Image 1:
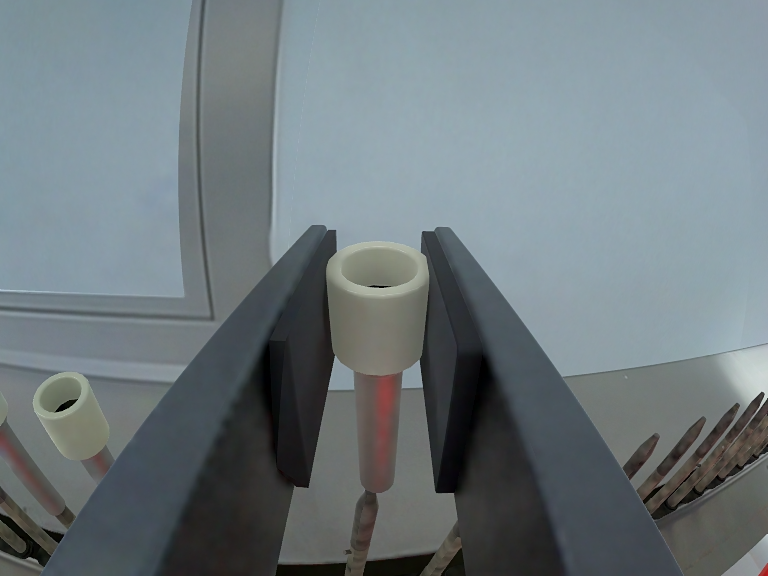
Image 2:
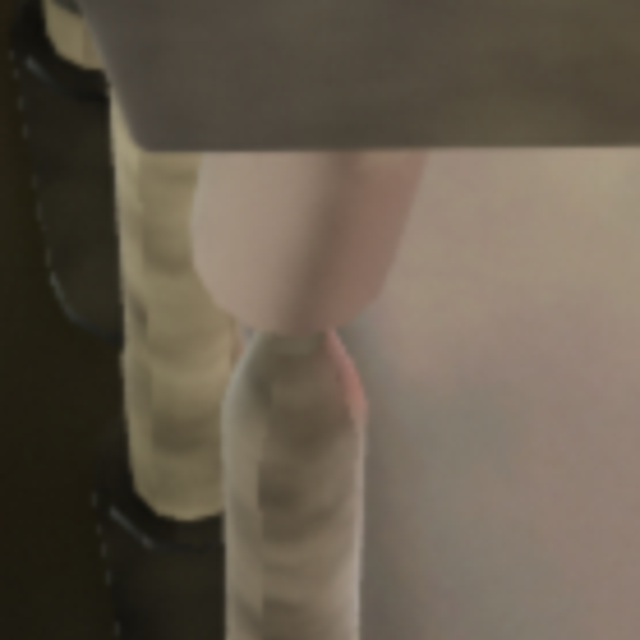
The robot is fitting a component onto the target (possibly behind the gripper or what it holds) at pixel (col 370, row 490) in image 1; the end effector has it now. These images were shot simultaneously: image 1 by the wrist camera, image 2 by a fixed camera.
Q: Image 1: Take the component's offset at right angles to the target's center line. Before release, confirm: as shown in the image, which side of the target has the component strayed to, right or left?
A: Right
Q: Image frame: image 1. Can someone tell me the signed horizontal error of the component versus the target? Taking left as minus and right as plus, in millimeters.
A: +1.5 mm
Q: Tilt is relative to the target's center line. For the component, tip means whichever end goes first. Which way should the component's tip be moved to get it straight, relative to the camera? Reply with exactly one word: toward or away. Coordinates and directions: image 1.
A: toward
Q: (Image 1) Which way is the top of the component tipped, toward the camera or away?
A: toward
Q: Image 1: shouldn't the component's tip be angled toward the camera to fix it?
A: yes
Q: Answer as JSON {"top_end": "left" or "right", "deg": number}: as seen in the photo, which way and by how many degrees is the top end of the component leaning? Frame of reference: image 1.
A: {"top_end": "left", "deg": 5}
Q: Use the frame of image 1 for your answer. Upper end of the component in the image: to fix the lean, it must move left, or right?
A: right
